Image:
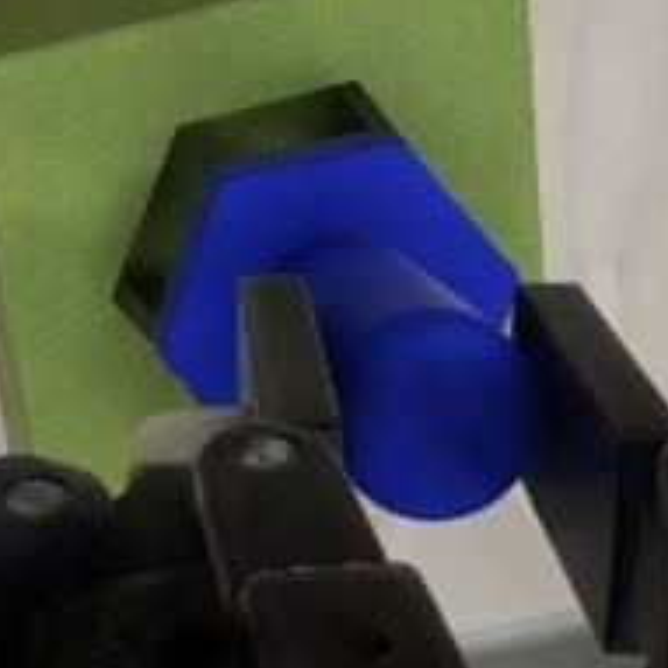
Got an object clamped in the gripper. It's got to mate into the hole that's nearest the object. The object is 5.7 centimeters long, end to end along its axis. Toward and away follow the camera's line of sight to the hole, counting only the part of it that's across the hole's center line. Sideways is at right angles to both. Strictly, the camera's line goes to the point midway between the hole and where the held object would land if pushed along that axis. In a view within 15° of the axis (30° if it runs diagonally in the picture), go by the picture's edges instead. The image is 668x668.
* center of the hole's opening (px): (286, 250)
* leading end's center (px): (320, 294)
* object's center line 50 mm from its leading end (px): (424, 403)
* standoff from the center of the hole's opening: 9 mm
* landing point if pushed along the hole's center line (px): (297, 267)
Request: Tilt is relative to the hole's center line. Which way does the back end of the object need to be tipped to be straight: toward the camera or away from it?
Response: The back end needs to be tipped away from the camera.
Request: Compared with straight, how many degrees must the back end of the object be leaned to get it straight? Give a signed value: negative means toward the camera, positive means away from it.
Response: +19°
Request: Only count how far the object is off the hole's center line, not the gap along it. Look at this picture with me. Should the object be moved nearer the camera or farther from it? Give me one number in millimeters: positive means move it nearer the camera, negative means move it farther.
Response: +4 mm
